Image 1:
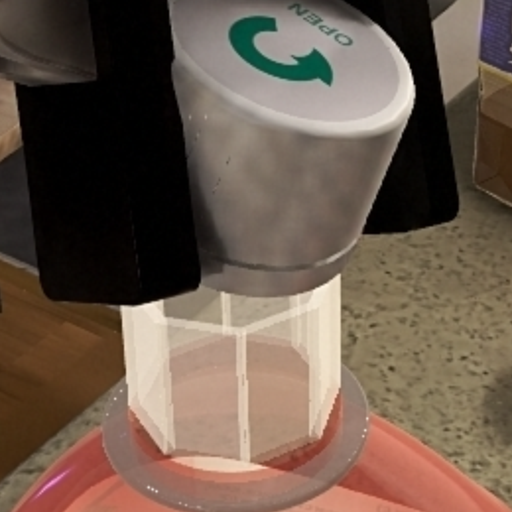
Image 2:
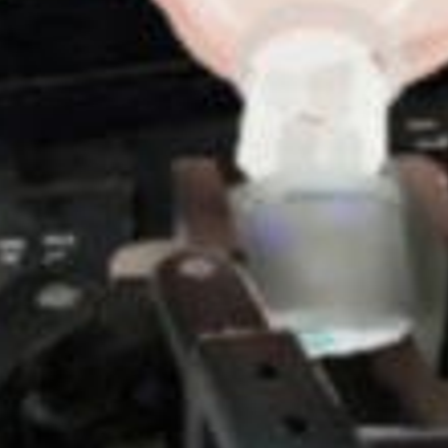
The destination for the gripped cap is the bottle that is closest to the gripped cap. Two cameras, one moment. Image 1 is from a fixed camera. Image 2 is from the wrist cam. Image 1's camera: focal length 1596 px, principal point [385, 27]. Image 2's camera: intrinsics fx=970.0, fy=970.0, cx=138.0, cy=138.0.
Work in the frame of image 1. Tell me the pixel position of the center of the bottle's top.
[229, 266]
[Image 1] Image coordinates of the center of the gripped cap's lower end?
[227, 201]
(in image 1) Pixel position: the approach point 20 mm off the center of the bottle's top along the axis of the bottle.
[226, 122]
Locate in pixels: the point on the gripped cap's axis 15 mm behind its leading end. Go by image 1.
[265, 101]
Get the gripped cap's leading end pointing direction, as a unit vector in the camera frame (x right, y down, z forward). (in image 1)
[-0.34, 0.80, 0.50]
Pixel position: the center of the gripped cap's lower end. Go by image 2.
[305, 202]
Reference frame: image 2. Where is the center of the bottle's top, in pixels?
[309, 160]
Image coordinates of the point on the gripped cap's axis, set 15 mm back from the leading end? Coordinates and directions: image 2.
[314, 287]
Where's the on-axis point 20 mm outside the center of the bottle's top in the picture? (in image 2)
[303, 253]
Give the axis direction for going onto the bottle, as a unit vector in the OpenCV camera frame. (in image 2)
[0.16, -0.75, 0.64]
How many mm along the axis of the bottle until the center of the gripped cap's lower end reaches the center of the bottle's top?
9.4 mm
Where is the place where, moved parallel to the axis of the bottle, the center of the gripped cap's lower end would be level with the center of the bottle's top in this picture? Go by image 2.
[307, 160]
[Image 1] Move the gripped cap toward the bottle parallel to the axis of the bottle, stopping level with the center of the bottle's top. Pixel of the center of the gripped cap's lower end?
[228, 267]
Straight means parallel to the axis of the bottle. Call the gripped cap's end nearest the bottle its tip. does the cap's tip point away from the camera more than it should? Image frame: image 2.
no
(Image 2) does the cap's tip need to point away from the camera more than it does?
yes
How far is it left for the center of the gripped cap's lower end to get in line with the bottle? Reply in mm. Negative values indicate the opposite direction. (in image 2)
-0.2
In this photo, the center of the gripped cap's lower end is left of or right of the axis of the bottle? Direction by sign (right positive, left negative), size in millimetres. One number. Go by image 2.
-0.2
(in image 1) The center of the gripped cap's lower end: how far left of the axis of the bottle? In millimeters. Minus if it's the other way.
+0.1
